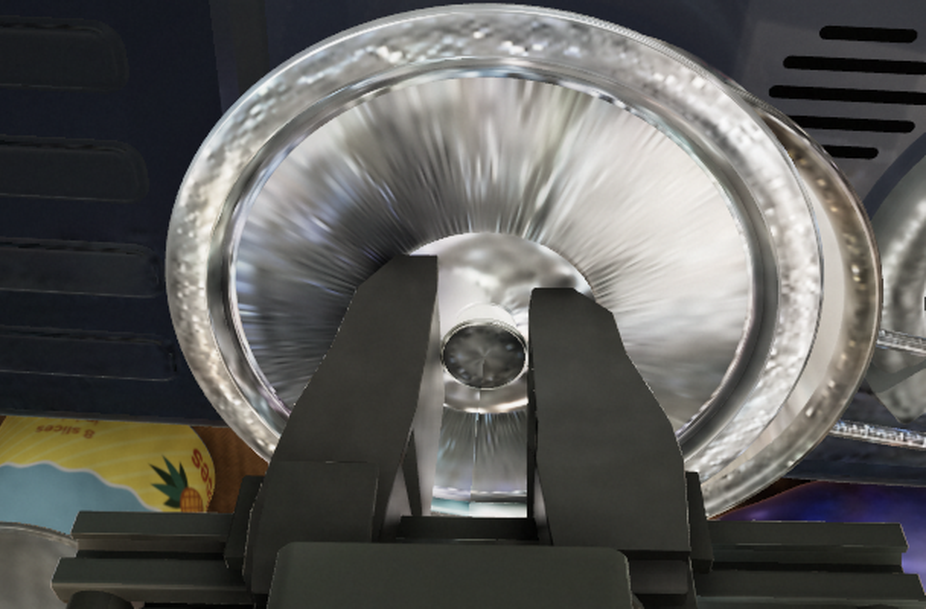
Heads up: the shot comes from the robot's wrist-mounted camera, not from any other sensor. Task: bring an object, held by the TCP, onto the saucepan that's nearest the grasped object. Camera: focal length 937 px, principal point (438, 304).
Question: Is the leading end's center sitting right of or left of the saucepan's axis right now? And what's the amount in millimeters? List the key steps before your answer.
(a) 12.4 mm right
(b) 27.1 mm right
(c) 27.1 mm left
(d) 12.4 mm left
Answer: Leading end at (486, 315), saucepan at (564, 350)
Gap along the axis ≈ 0.9 mm
Pushed straight on, it lands at (486, 312)
Its miss has a component of 77.5 px left
Scale that way ≈ 6.23 px/mm
Offset = 77.5 / 6.23 = 12.4 mm
So: d
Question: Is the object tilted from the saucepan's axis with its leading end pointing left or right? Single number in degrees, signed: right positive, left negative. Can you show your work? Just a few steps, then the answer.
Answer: Leading end at (486, 315)
10 mm back along its center line: (484, 355)
If it were straight, that would be at (485, 354)
The difference has a component of 0.9 px left
At about 6.67 px/mm, that's 0.9 / 6.67 = 0.1 mm
Its tail end leans asin(0.1 / 10) = 1° that way, so its leading end points right
So: +1
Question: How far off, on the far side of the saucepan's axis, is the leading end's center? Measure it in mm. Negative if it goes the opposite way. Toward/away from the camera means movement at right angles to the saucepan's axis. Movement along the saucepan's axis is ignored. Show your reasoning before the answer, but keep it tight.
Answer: Leading end at (486, 315), saucepan at (564, 350)
Gap along the axis ≈ 0.9 mm
Pushed straight on, it lands at (486, 312)
Its miss has a component of 40.1 px closer to the camera
Scale that way ≈ 4.91 px/mm
Offset = 40.1 / 4.91 = 8.2 mm
So: -8.2
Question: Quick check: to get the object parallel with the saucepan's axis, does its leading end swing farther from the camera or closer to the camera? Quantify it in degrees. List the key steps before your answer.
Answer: Leading end at (486, 315)
10 mm back along its center line: (484, 355)
If it were straight, that would be at (485, 354)
The difference has a component of 0.2 px farther from the camera
At about 5.19 px/mm, that's 0.2 / 5.19 = 0.0 mm
Its tail end leans asin(0.0 / 10) = 0° that way
So: 0 degrees
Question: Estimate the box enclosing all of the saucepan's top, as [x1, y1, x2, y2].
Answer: [265, 58, 885, 550]
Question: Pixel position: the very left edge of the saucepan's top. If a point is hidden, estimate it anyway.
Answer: (266, 355)
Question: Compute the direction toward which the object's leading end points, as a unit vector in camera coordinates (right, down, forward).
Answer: [0.07, -0.59, 0.80]
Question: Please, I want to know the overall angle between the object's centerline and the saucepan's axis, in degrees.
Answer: 1
